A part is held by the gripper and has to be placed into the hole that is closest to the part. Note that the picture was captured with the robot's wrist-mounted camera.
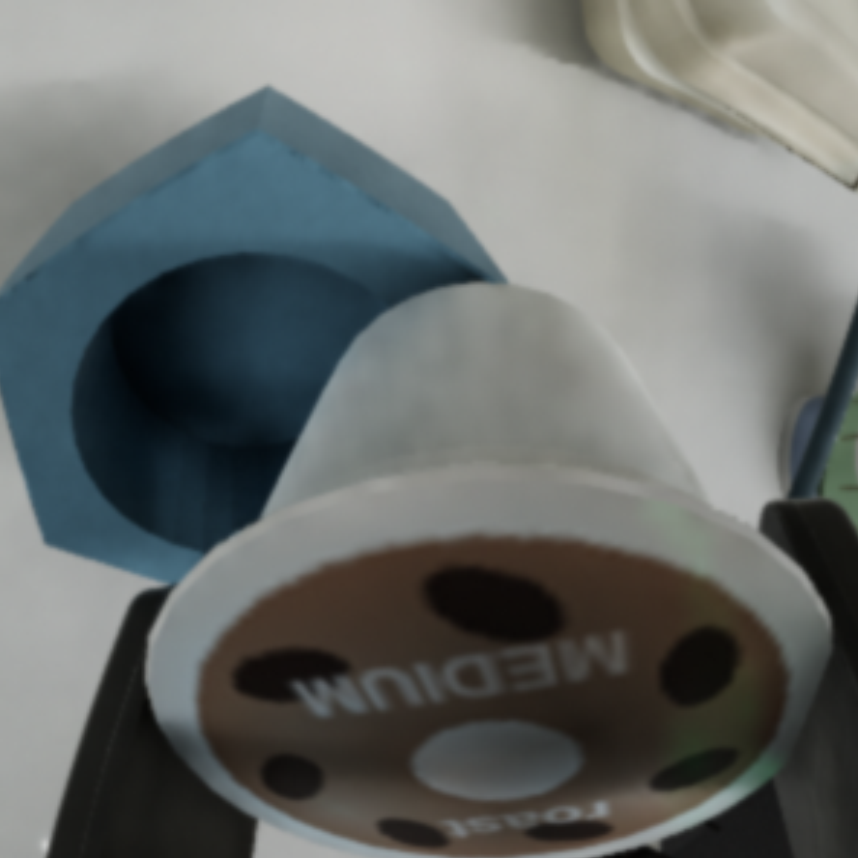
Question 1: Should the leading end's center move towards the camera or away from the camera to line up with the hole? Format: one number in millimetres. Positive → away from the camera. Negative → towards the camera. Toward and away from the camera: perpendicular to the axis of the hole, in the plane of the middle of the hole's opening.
-2.9
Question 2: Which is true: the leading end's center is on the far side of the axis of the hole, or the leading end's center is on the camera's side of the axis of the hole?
far side
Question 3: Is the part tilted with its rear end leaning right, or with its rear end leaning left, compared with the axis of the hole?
left
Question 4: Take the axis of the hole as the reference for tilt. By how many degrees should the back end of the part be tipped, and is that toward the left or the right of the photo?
13.3°, toward the right.
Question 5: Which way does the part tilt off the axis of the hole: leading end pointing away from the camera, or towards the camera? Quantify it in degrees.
away, 3.9°
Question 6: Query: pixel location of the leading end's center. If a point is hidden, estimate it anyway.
(483, 421)
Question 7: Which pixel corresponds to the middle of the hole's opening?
(249, 426)
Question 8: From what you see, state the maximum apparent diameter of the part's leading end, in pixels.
306 px
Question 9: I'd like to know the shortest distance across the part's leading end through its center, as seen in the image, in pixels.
256 px
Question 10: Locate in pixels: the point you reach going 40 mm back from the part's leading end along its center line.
(492, 709)
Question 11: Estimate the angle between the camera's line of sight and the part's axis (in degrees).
32.9°
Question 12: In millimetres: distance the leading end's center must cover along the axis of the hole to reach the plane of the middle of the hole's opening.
5.8 mm
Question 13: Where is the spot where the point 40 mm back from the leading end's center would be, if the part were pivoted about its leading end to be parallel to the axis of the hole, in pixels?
(606, 708)
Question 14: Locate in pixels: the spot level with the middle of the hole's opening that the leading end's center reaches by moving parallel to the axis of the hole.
(472, 396)
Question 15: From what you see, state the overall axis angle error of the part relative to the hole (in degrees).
13.8°
